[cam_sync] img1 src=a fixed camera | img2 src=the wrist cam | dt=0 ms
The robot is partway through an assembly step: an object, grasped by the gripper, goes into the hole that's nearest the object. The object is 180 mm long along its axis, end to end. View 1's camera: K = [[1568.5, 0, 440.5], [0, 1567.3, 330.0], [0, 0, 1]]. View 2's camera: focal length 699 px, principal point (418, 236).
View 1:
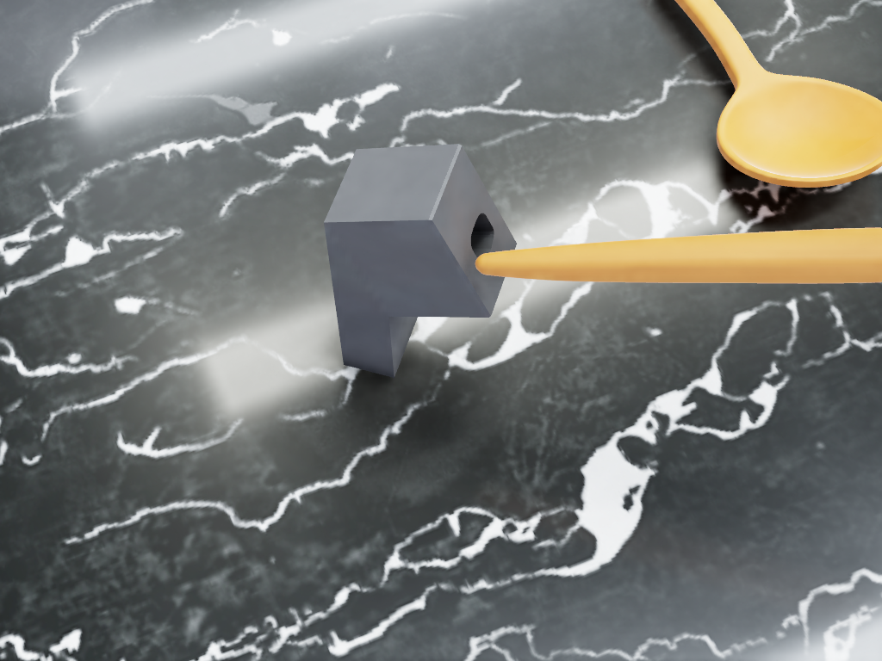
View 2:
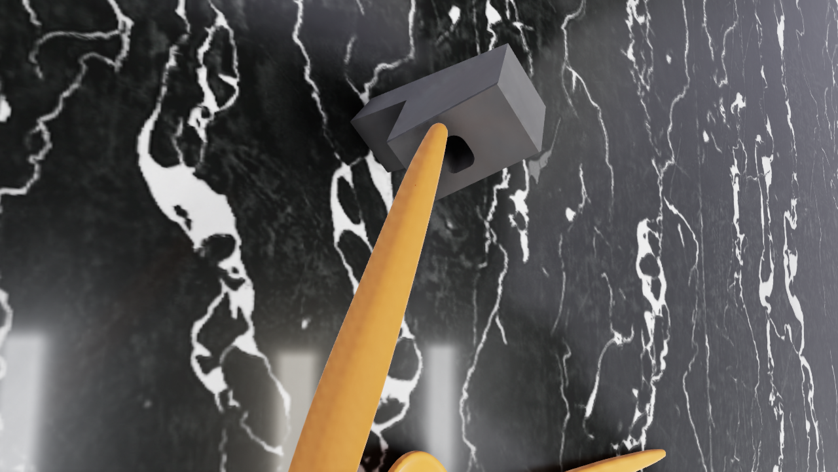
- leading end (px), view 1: (475, 264)
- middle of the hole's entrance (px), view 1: (482, 238)
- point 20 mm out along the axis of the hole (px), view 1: (571, 236)
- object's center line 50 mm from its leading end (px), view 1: (724, 257)
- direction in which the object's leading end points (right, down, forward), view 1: [-0.94, 0.01, 0.35]
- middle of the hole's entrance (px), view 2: (453, 154)
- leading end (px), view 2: (440, 126)
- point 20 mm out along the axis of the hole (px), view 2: (439, 198)
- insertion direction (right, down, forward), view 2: [0.19, -0.57, 0.80]
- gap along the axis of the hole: 2 mm
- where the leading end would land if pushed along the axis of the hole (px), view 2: (442, 122)
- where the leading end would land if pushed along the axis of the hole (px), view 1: (466, 264)
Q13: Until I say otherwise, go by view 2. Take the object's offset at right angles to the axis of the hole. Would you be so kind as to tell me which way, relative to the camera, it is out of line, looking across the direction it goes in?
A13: Toward the camera
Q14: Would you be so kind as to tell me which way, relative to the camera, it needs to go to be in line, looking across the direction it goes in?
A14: Away from the camera
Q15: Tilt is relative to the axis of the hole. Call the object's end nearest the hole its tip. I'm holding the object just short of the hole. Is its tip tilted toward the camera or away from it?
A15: Toward the camera.
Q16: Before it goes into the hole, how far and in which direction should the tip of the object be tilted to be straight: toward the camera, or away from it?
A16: 9° away from the camera
